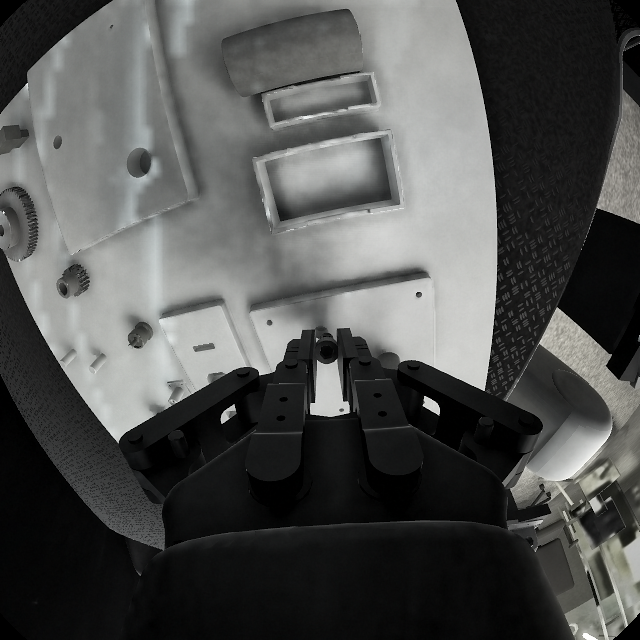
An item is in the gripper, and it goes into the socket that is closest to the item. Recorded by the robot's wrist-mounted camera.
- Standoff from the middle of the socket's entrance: 4.0 mm
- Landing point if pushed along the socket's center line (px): [326, 335]
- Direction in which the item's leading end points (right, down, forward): [0.02, -0.17, 0.98]
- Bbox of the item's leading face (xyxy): [319, 332, 333, 345]
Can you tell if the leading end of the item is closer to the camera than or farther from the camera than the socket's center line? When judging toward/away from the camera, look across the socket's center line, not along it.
Farther
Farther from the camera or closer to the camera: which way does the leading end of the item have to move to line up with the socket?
Closer
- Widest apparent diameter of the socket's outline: 15 px
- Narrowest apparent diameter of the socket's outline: 12 px
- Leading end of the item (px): [326, 339]
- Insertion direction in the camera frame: [0.02, -0.49, 0.87]
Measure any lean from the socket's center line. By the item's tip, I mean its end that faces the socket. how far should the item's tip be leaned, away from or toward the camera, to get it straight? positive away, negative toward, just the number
-20°
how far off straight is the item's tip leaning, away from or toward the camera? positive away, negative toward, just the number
+20°
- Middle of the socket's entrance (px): [320, 332]
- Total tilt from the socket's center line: 20°
